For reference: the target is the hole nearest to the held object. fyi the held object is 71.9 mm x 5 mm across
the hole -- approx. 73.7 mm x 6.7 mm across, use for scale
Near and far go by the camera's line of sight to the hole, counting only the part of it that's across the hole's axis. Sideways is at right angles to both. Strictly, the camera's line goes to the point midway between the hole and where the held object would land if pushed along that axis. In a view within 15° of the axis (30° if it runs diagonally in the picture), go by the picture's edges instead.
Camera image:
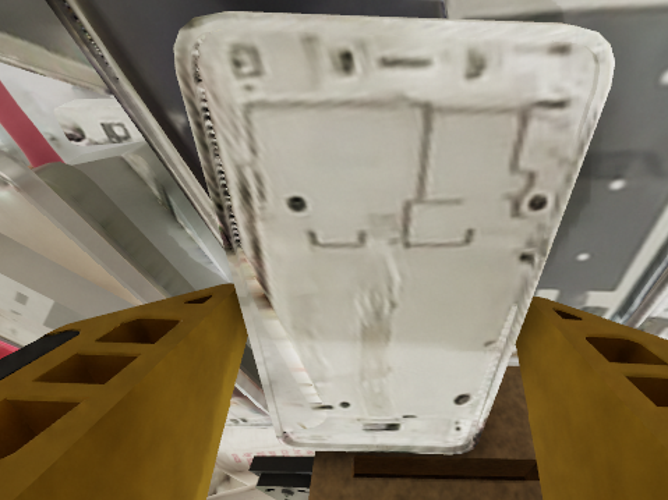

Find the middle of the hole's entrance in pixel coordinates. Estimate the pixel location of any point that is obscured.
[448, 468]
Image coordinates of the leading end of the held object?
[377, 444]
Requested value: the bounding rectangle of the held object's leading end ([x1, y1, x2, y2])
[290, 434, 463, 454]
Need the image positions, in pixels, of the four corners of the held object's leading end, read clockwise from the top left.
[293, 434], [460, 439], [463, 454], [290, 449]
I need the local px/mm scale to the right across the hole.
2.8
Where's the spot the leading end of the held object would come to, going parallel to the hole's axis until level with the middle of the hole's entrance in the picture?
[376, 452]
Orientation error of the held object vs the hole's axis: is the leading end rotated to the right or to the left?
Right
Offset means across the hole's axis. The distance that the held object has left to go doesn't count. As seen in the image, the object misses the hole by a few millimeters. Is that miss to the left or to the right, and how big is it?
To the left, 27 mm
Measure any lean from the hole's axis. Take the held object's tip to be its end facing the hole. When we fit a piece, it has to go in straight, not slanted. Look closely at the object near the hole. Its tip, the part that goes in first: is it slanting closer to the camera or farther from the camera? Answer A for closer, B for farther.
A
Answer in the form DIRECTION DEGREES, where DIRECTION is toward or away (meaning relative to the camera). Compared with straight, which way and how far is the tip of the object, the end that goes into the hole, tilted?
toward 5.0
